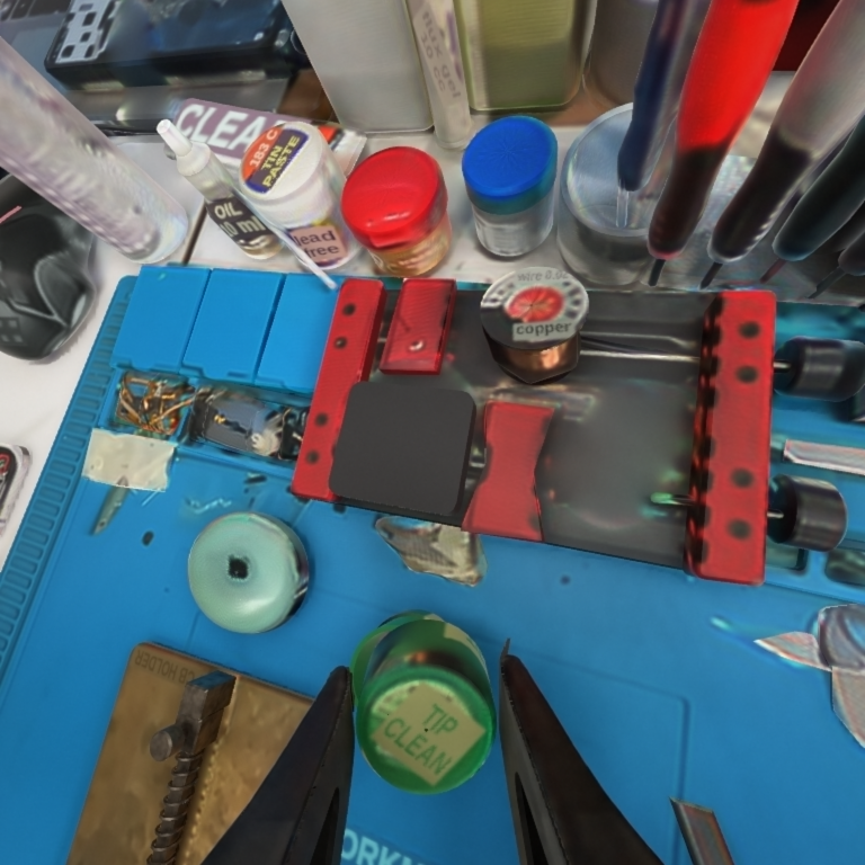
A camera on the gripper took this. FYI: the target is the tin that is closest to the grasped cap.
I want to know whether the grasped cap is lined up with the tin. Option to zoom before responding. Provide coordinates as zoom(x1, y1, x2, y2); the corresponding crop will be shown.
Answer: zoom(310, 550, 590, 830)
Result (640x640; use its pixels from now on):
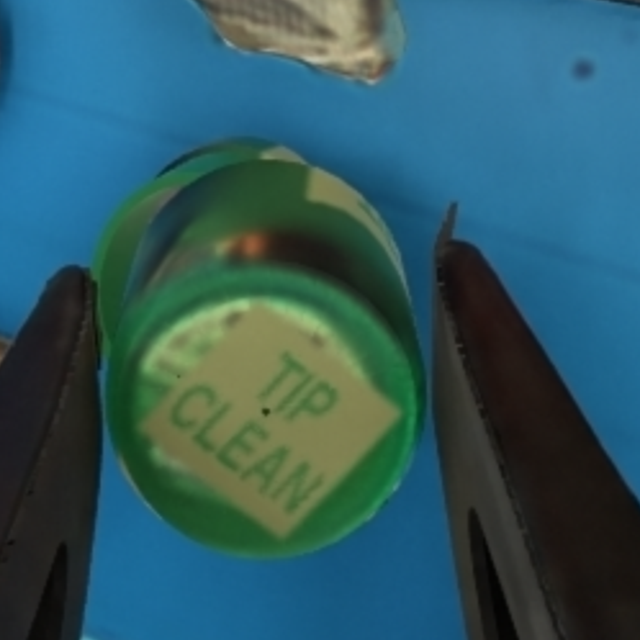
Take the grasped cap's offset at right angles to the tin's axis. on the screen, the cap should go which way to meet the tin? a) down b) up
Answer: a
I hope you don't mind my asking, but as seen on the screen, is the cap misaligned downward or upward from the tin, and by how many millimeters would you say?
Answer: Upward, 2.4 mm
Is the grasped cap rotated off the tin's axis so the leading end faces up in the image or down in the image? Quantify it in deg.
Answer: up, 15°
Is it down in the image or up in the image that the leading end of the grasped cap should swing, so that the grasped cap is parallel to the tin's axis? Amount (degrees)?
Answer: down, 15°
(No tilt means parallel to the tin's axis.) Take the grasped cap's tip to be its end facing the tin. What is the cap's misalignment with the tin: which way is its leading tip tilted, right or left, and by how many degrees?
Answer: Left, 14 degrees
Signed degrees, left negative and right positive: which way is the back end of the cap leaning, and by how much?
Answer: +14°
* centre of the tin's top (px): (192, 293)
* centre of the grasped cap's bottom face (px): (267, 297)
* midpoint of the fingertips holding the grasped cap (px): (267, 296)
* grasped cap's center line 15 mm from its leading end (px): (265, 395)
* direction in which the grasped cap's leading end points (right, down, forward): [-0.01, -0.01, 1.00]
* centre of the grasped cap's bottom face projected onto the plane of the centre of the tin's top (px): (283, 277)
